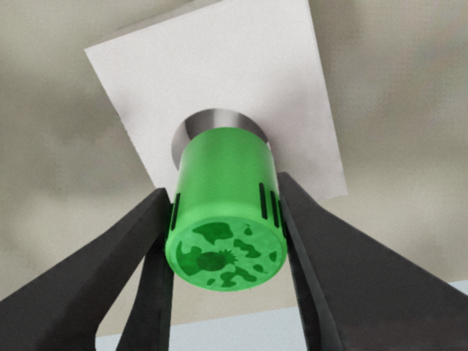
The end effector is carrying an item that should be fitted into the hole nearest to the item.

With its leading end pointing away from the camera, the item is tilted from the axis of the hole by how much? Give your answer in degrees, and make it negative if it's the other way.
-4

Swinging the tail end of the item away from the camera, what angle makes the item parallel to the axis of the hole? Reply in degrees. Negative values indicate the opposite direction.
-4

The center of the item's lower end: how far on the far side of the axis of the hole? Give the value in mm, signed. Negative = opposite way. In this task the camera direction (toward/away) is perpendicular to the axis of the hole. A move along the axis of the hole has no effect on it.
2.0

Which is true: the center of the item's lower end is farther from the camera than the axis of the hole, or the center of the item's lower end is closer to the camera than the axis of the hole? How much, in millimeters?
Farther, 2.0 mm

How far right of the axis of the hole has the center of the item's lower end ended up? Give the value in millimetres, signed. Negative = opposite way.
3.6

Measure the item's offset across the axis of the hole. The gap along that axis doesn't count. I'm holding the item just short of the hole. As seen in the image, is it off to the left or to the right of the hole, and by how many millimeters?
To the right, 3.6 mm

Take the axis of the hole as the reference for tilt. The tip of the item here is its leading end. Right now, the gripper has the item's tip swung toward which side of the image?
Left

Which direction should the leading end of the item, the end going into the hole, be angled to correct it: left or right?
right

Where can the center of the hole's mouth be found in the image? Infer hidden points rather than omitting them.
(220,155)

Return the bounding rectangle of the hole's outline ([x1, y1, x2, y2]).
[171, 108, 270, 195]

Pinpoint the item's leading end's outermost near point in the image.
(237,127)

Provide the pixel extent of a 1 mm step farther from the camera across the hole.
2.2

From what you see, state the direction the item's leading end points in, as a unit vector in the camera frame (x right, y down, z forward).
[-0.01, -0.62, 0.79]

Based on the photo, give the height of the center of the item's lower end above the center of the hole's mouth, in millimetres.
4.2 mm

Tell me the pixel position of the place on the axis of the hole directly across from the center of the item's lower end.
(219,160)
